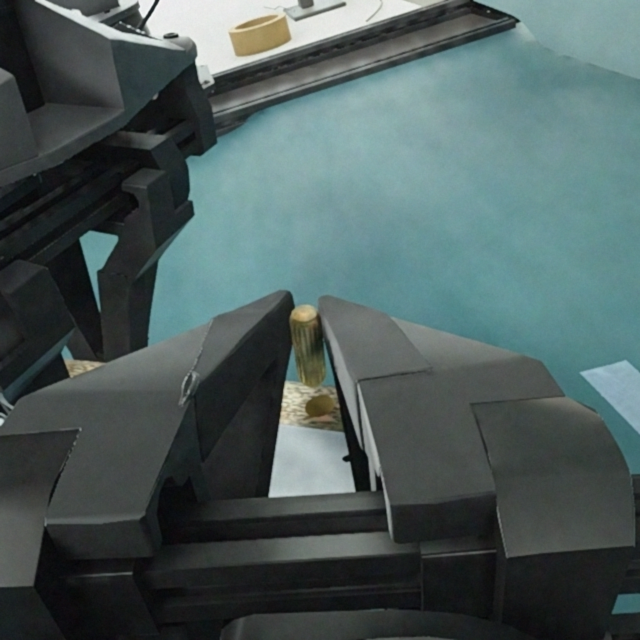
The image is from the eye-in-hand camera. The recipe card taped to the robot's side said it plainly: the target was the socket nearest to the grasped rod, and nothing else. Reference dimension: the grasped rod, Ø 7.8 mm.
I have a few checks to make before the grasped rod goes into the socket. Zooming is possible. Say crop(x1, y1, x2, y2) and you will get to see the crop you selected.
crop(200, 230, 400, 430)
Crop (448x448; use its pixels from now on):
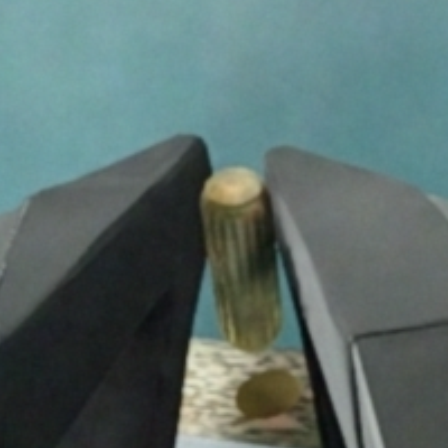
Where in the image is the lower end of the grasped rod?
(252, 335)
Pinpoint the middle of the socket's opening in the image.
(267, 394)
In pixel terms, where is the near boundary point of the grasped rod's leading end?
(259, 357)
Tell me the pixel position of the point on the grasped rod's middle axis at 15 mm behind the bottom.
(241, 247)
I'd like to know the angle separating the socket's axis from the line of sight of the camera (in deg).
47
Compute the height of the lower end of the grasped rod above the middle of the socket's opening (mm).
3.9
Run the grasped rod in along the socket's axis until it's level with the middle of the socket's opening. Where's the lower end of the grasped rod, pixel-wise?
(260, 358)
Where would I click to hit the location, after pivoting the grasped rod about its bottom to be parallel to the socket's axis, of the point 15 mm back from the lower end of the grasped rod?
(220, 239)
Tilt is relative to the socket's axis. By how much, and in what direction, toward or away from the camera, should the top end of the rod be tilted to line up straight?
9° away from the camera
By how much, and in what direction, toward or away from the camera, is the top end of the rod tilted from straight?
9° toward the camera
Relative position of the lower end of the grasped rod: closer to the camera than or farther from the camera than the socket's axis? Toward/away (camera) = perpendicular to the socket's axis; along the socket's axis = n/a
Farther
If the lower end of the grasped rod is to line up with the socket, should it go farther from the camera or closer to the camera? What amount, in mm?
6.5 mm closer
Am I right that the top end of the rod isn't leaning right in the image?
No
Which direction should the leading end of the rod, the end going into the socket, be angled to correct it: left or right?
right
